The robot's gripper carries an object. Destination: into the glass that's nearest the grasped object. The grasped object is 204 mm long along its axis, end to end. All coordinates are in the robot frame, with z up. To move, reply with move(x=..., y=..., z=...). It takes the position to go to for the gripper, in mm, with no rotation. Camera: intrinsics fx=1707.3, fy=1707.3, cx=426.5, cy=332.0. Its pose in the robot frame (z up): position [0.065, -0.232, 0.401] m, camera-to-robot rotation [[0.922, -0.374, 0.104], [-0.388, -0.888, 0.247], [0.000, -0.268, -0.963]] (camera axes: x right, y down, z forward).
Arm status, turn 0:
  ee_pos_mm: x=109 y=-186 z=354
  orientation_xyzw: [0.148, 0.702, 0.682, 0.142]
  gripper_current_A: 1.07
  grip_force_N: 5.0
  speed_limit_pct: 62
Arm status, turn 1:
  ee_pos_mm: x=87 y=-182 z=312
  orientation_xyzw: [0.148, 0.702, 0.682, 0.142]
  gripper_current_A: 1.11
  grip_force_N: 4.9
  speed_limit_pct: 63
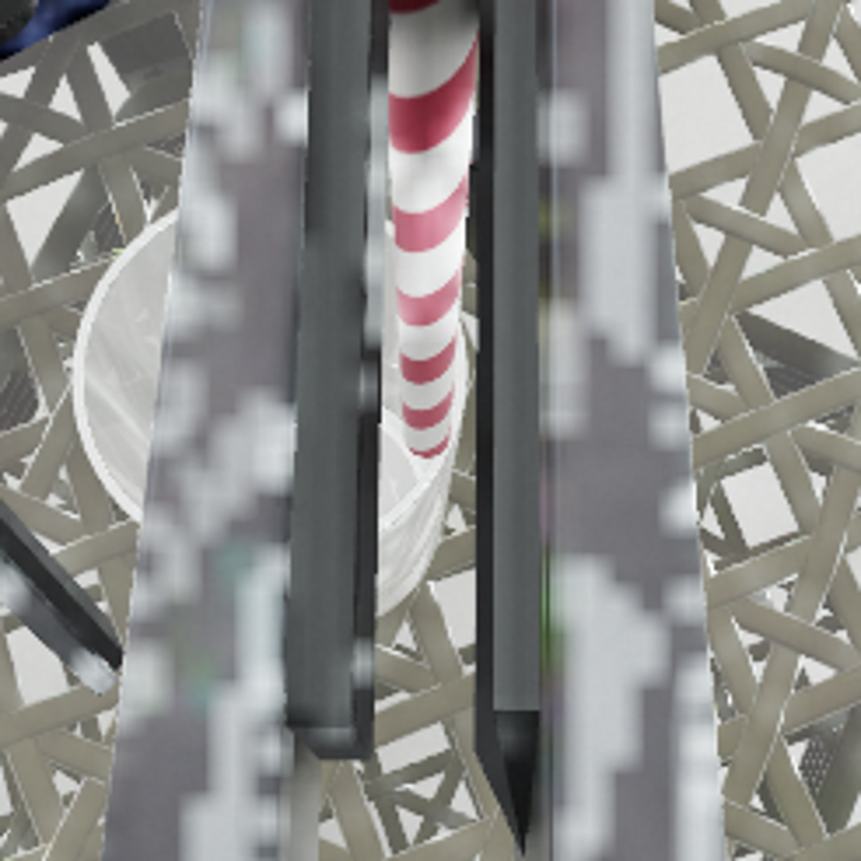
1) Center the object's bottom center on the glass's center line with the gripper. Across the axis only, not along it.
move(x=70, y=-163, z=312)
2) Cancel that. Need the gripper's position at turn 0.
x=109 y=-186 z=354
